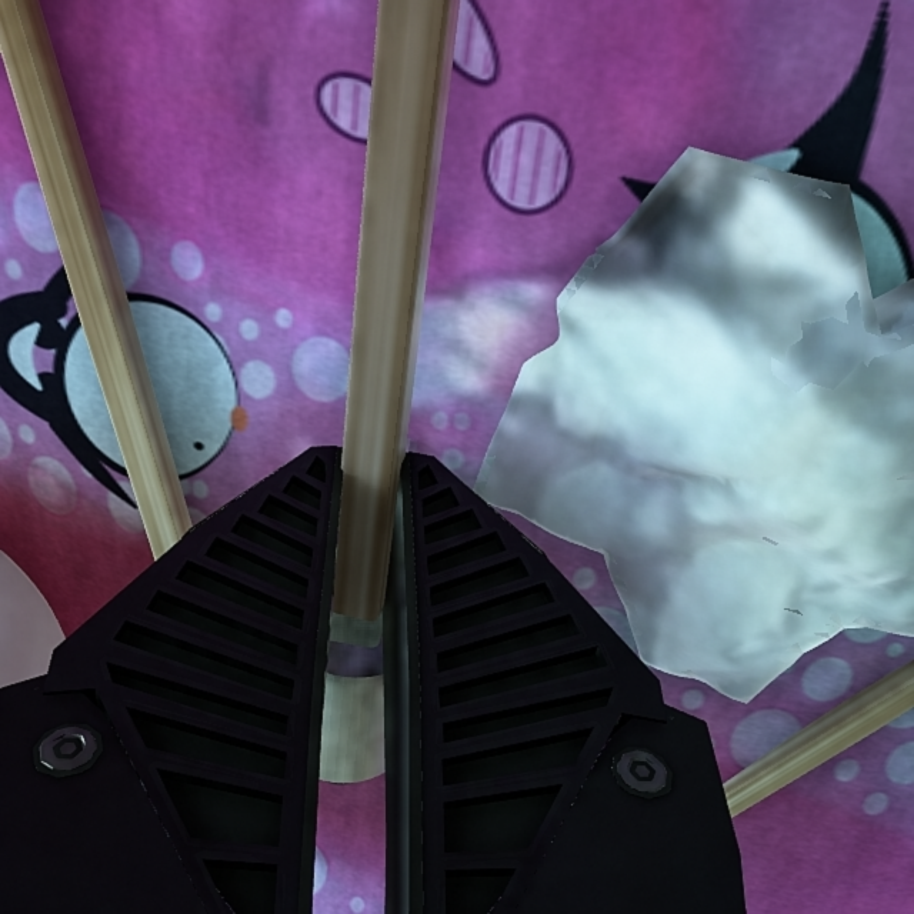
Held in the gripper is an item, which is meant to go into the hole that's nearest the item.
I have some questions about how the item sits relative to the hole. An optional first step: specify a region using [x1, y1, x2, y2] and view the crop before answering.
[210, 440, 480, 710]
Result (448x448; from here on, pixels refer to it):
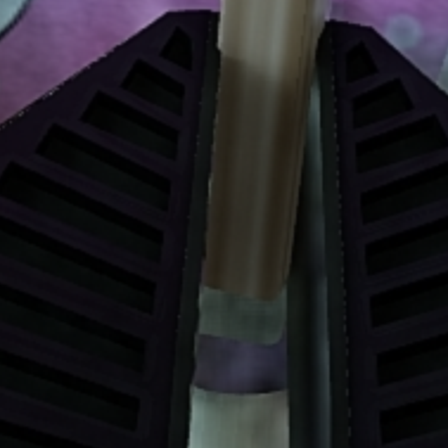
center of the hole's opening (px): [239, 304]
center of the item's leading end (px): [246, 284]
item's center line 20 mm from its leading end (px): [265, 97]
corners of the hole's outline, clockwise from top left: [202, 263], [295, 280], [278, 347], [181, 330]
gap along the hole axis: 2.3 mm
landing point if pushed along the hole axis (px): [244, 304]
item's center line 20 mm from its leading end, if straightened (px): [266, 96]
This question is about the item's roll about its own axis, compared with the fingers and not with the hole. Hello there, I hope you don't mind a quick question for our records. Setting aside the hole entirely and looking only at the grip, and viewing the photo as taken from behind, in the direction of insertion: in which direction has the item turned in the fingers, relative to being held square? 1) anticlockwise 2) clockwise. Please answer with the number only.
2
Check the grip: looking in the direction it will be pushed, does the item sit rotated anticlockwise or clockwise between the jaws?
It sits rotated clockwise between the jaws.
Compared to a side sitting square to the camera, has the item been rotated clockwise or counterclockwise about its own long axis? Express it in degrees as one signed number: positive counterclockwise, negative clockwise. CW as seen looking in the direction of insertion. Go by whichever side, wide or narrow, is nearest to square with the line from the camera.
-12
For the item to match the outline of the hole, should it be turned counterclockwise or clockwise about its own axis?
counterclockwise
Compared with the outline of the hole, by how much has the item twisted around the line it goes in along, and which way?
Clockwise, 5°.
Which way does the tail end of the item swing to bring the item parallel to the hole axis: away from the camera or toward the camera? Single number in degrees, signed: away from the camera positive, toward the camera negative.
0
